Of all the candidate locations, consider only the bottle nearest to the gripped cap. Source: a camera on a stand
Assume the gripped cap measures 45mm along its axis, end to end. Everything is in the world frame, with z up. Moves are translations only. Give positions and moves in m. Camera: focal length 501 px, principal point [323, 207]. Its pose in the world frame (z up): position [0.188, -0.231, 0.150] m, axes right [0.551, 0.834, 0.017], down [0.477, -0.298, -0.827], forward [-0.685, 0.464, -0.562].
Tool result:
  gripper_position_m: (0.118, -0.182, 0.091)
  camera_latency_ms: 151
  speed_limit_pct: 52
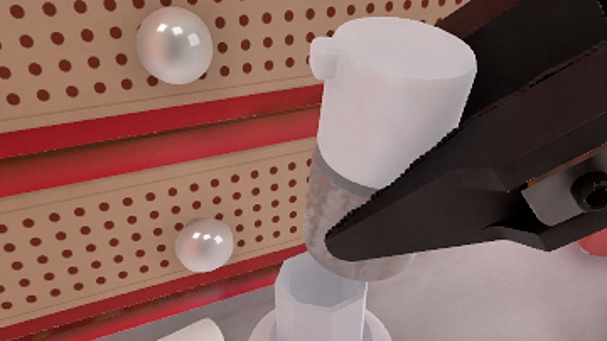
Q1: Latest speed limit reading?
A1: 52%

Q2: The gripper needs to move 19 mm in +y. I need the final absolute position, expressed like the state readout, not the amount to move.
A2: (0.118, -0.163, 0.091)

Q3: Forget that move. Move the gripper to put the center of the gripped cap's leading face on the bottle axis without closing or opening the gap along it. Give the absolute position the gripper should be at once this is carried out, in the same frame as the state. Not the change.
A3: (0.119, -0.192, 0.091)
